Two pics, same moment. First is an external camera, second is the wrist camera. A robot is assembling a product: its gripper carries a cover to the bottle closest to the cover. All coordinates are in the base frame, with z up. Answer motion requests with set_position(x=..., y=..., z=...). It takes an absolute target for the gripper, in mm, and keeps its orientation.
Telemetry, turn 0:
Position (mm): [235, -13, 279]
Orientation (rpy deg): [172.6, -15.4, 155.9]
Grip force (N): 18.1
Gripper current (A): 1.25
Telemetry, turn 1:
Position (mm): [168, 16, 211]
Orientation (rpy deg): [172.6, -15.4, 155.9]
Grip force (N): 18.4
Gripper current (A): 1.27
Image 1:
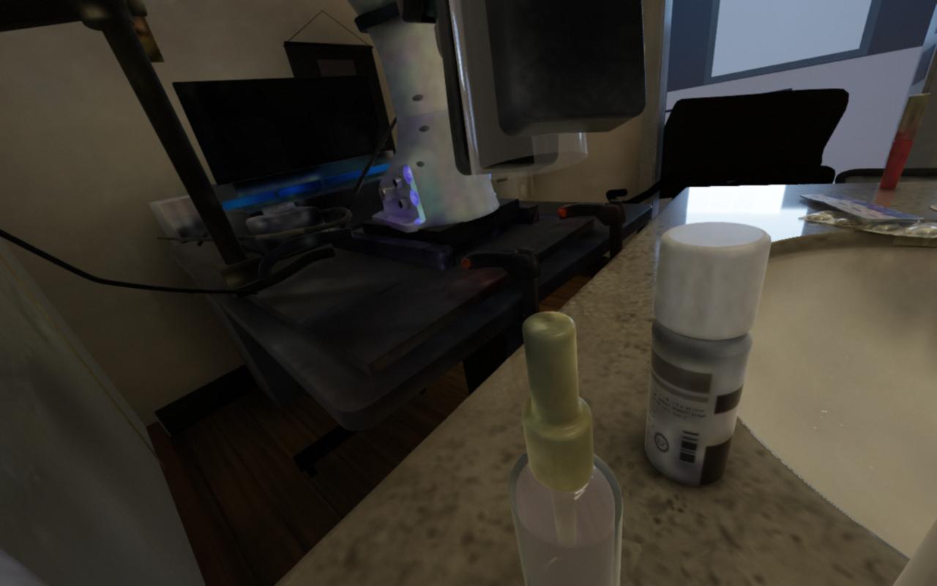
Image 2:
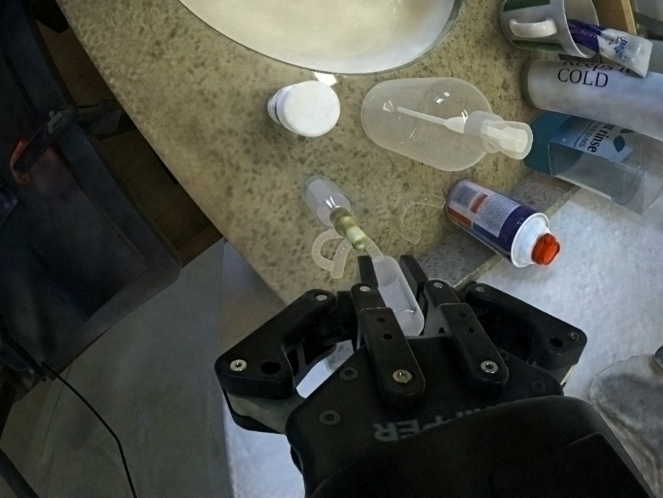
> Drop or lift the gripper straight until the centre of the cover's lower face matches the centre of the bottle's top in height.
set_position(x=168, y=16, z=177)
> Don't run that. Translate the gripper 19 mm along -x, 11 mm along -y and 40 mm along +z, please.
set_position(x=149, y=5, z=251)
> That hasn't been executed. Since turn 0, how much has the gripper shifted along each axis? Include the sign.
[-67, 29, -68]
